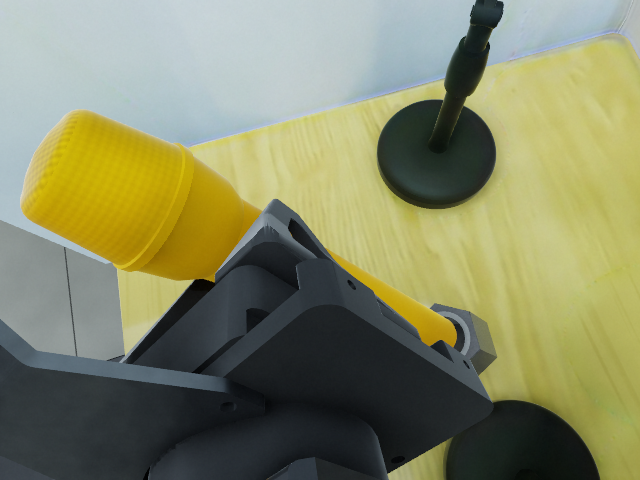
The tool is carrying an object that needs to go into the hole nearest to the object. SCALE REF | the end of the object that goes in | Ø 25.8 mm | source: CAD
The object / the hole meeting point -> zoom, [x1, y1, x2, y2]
[410, 290, 510, 390]
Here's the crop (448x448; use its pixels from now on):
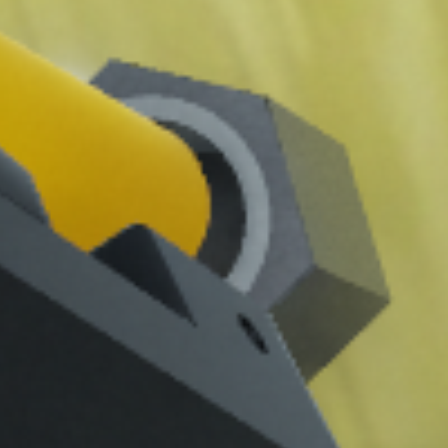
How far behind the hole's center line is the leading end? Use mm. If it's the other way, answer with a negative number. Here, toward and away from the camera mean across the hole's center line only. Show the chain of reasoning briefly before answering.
Leading end at (137, 210), hole at (148, 215)
Gap along the axis ≈ 3.5 mm
Pushed straight in, it lands at (146, 214)
Its miss has a component of 1.7 px away from the viewer
Scale that way ≈ 6.66 px/mm
Offset = 1.7 / 6.66 = 0.3 mm
Answer: +0.3
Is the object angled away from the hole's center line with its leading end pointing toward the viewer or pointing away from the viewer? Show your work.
If it were straight, the object would be seen about 23° from end-on
It's seen about 30° from end-on
Its rear end leans 30 - 23 = 7° away from the viewer, so its leading end points toward the viewer
Answer: toward
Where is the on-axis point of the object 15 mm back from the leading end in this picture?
(85, 186)
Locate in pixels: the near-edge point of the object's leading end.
(207, 240)
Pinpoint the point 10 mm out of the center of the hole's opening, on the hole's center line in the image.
(121, 203)
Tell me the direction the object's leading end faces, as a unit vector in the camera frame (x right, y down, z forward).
[0.68, 0.37, 0.64]
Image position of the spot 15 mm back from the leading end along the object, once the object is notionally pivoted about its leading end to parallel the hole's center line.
(96, 192)
